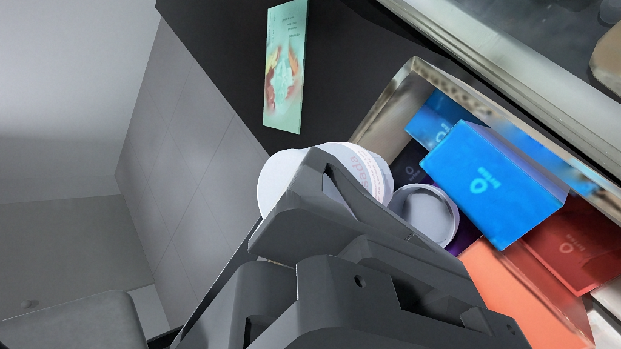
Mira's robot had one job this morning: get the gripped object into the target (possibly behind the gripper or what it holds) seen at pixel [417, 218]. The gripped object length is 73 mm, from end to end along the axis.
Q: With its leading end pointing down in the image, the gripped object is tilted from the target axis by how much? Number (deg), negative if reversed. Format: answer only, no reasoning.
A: -1.9

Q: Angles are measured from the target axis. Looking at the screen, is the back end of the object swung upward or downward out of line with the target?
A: downward

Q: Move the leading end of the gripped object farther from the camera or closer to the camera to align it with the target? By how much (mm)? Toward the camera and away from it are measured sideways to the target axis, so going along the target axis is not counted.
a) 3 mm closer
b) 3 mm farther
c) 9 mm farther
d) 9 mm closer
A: d

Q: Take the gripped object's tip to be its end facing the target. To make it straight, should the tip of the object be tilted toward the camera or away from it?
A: The tip should be tilted 1.8° toward the camera.

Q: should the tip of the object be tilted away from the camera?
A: no

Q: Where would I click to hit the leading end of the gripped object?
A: (361, 183)

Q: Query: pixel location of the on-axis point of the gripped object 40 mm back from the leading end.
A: (326, 190)

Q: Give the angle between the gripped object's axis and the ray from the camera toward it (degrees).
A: 30.0 degrees

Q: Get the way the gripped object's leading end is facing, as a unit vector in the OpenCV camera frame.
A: [0.63, -0.06, 0.78]

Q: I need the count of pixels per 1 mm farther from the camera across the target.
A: 1.3

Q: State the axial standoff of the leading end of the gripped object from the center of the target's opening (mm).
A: 49 mm

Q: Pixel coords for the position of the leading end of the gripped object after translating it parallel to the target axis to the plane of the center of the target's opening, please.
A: (394, 179)

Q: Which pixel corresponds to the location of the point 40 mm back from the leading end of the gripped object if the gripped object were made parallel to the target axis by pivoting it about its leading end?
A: (323, 188)

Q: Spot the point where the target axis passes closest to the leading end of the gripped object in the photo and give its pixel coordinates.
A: (386, 230)
